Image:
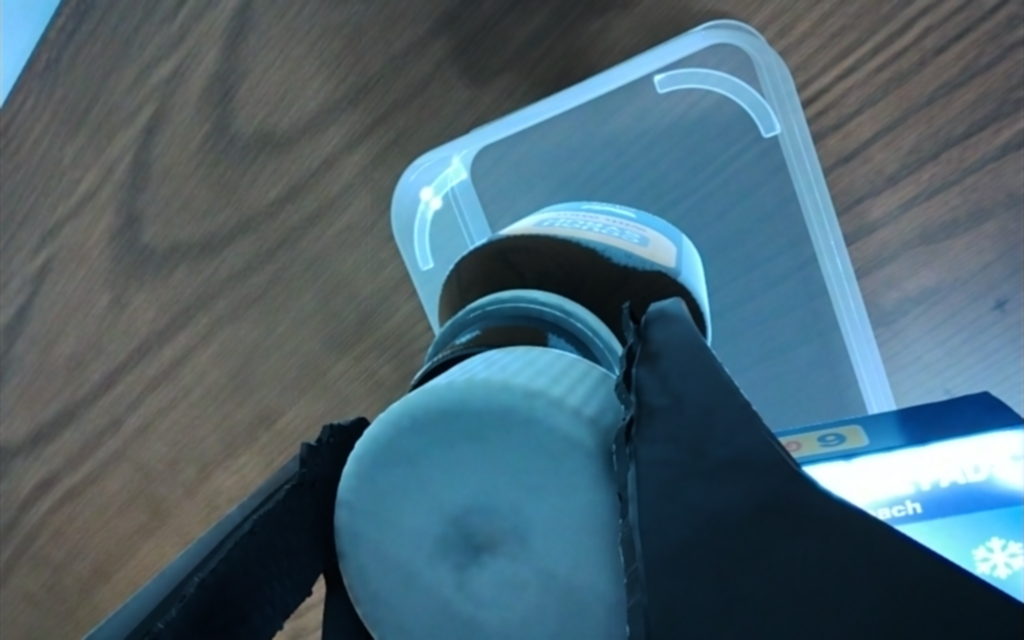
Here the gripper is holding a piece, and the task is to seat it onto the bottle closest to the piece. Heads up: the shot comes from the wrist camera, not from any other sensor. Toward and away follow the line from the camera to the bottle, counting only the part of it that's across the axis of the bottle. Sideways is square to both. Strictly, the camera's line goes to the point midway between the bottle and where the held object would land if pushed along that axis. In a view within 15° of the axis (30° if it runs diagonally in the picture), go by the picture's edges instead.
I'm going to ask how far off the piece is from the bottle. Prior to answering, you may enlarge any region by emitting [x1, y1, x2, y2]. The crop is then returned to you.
[310, 80, 870, 640]
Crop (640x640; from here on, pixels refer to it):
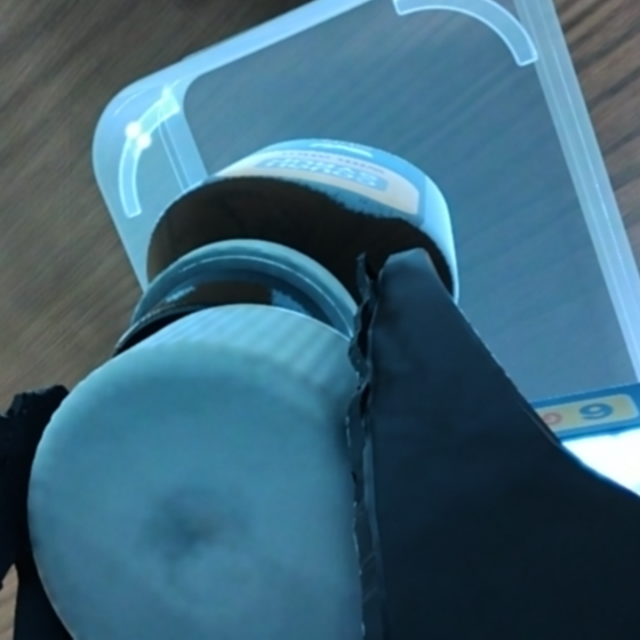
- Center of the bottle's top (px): (210, 422)
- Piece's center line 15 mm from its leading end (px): (201, 543)
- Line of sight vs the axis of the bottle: 32 deg
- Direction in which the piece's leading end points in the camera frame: [0.29, -0.13, 0.95]

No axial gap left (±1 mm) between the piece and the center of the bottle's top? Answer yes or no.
No
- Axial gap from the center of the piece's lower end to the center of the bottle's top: 7 mm
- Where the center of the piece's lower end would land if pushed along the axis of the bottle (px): (270, 431)

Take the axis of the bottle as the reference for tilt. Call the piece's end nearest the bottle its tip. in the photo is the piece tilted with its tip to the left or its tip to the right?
right

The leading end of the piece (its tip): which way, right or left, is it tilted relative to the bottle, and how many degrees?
Right, 5°

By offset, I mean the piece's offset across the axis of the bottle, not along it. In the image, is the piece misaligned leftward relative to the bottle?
No

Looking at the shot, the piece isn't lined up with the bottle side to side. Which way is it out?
Right

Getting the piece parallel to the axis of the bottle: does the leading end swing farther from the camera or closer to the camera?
Closer
